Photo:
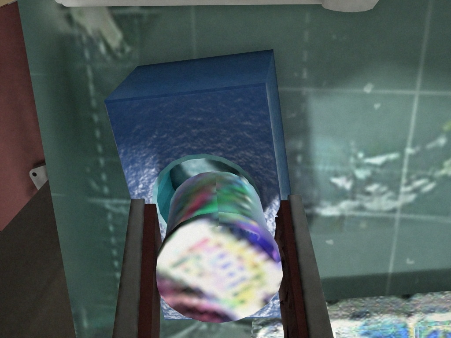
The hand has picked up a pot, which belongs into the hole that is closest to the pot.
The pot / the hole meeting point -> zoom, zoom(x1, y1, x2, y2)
zoom(130, 90, 340, 300)
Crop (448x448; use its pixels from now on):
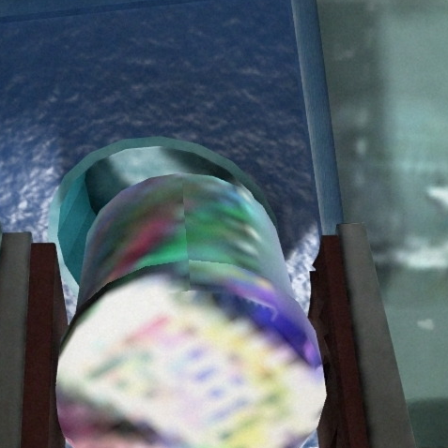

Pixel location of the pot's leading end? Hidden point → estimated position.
[182, 256]

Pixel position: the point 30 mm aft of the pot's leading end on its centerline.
[190, 399]

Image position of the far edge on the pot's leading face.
[157, 331]

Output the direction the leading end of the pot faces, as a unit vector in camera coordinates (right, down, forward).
[-0.05, -0.51, 0.86]

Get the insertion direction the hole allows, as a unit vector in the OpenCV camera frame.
[0.14, -0.46, 0.88]

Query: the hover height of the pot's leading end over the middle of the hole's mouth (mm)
3.8 mm

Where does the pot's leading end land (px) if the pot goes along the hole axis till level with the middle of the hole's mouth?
[186, 242]

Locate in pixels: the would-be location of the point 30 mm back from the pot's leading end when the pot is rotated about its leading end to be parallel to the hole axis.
[142, 387]

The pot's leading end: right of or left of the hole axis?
right

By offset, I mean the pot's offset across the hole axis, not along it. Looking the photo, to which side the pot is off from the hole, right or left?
Right

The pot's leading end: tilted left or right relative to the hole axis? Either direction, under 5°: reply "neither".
left

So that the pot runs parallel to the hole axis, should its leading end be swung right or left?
right

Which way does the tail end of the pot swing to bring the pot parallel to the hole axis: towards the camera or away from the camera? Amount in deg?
0°

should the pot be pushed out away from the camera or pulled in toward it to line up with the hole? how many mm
pushed out away from the camera, 1.3 mm

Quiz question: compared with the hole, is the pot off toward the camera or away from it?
Toward it
